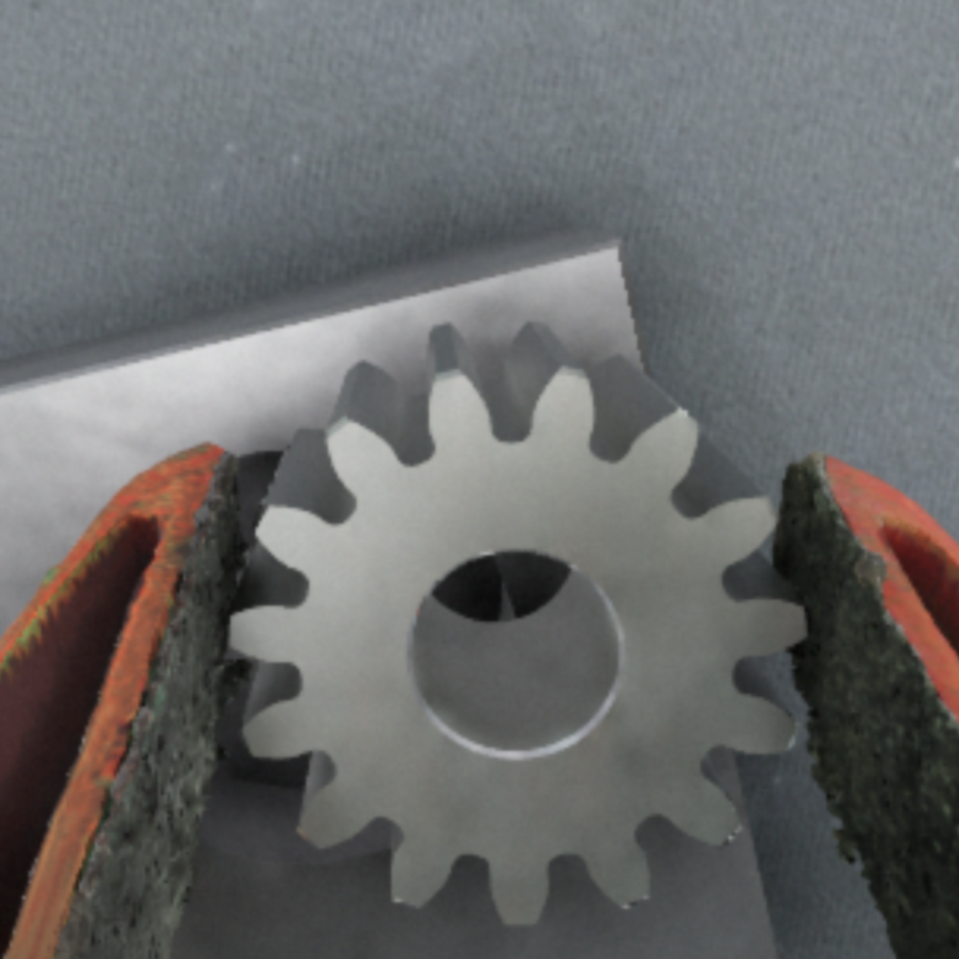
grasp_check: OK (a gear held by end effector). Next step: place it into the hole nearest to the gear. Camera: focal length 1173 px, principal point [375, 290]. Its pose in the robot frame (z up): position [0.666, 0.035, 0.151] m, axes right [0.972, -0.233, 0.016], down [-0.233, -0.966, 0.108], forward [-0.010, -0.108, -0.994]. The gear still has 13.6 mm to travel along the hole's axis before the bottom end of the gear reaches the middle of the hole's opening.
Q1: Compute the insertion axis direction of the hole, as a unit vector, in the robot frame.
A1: [0.00, 0.00, -1.00]
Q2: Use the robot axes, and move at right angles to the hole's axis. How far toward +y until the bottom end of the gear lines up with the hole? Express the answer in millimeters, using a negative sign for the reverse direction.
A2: -12.6
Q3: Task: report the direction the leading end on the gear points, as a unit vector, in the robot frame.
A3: [0.05, -0.01, -1.00]
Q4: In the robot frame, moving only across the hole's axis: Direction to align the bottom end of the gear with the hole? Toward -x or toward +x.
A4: -x
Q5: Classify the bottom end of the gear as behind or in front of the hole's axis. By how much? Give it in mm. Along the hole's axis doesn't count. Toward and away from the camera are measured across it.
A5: In front, 15.9 mm
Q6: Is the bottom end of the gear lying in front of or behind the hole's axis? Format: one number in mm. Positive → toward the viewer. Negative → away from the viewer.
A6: 15.9
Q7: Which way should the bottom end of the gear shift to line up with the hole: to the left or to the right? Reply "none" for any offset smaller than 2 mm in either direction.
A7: Left
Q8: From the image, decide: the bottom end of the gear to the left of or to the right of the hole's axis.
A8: Right
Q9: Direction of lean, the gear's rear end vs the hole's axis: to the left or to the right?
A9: Left
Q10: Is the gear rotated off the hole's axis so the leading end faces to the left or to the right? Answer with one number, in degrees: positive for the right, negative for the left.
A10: 3
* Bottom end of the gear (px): [493, 542]
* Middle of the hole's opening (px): [303, 660]
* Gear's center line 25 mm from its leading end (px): [515, 653]
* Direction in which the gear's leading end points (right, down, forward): [0.04, -0.11, 0.99]
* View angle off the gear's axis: 19 deg
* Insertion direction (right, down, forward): [-0.02, -0.11, 0.99]
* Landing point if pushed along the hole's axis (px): [478, 501]
